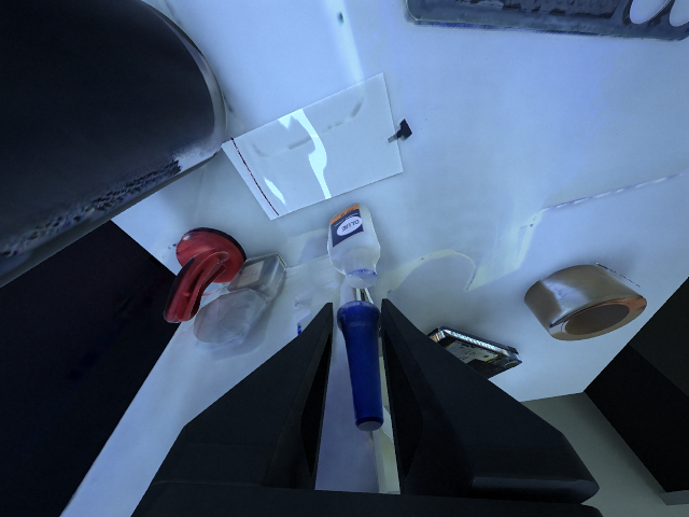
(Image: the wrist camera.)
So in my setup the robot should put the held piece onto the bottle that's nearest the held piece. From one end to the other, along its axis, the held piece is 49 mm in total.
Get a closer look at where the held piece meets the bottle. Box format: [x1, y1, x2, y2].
[220, 200, 470, 450]
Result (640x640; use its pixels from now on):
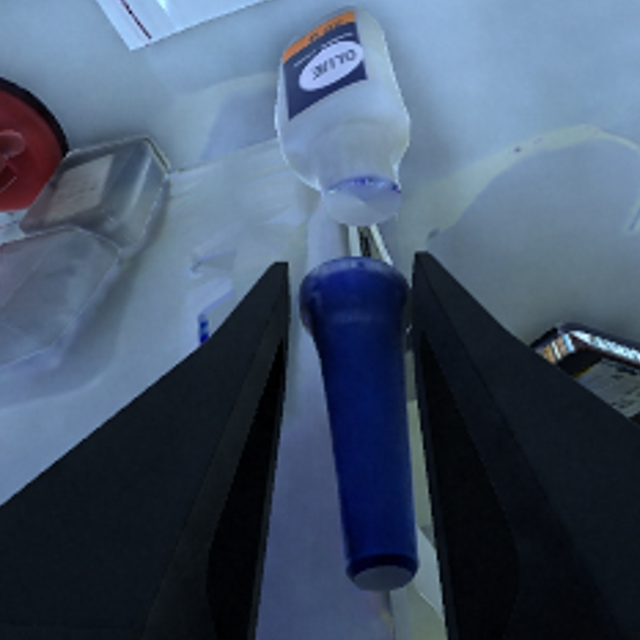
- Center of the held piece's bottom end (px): (353, 293)
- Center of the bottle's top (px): (363, 201)
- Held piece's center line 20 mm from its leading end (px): (363, 381)
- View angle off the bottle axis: 45 degrees
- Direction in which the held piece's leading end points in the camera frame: [-0.03, -0.55, 0.84]
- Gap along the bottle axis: 21.5 mm
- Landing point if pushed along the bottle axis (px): (345, 216)

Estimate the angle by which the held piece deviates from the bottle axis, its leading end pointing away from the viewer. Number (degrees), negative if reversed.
+6

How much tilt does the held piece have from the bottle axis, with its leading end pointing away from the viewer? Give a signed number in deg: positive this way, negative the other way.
+6

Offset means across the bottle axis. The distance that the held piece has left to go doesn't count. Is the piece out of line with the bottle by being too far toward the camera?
No

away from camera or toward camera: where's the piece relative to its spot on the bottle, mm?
away from camera, 4.1 mm
